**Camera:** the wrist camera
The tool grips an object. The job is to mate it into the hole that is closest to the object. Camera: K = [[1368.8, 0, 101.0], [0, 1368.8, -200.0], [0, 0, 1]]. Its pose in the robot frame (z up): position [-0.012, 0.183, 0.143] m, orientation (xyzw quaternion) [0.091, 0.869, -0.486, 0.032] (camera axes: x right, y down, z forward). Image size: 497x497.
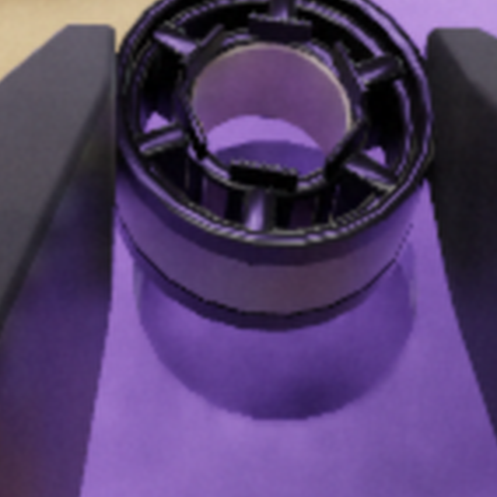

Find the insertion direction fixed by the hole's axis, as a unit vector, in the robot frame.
[-0.01, -0.30, -0.95]
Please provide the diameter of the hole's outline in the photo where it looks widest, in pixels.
291 px
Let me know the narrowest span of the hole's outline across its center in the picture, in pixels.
277 px
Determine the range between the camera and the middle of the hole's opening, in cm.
13.9 cm
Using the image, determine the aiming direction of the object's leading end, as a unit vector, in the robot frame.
[0.10, -0.24, -0.97]
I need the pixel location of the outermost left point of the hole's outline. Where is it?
(131, 270)
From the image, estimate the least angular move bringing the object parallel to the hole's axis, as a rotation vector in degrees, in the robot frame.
[-4, 6, -2]
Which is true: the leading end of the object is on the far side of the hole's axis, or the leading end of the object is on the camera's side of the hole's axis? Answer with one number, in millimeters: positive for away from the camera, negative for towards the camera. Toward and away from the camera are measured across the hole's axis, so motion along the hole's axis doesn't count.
+0.5
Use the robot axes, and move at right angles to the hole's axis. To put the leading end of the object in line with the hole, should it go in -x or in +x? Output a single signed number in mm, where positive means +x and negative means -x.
-0.9
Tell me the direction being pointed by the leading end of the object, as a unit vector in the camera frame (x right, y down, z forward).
[0.01, 0.71, 0.71]
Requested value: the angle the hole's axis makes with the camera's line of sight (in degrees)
21°
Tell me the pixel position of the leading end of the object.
(259, 184)
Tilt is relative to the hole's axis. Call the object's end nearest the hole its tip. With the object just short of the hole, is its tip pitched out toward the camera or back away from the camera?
Out toward the camera
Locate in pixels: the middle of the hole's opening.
(273, 271)
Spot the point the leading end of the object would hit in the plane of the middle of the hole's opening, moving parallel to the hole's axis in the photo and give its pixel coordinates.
(262, 266)
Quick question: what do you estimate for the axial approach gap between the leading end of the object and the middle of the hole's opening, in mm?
18.2 mm
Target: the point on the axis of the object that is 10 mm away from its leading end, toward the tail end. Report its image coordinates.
(268, 120)
